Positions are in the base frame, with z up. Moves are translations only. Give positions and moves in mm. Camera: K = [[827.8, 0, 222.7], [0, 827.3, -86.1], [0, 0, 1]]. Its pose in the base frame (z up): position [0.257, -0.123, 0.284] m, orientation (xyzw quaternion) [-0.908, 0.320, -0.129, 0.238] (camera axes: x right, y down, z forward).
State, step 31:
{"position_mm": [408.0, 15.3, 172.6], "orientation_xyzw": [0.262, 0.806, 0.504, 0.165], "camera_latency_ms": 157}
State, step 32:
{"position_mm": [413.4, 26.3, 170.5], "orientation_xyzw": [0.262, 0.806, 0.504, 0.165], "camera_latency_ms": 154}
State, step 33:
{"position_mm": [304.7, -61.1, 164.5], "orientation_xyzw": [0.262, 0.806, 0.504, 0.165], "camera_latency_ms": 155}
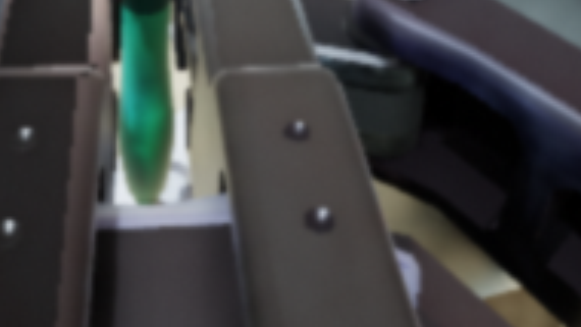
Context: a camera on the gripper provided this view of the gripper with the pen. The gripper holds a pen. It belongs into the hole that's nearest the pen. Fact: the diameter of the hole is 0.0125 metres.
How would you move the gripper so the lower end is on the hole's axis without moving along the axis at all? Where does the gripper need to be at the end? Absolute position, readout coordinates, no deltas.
[315.7, -58.4, 164.5]

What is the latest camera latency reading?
155 ms

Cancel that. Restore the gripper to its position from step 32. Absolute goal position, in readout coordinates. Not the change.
[413.4, 26.3, 170.5]
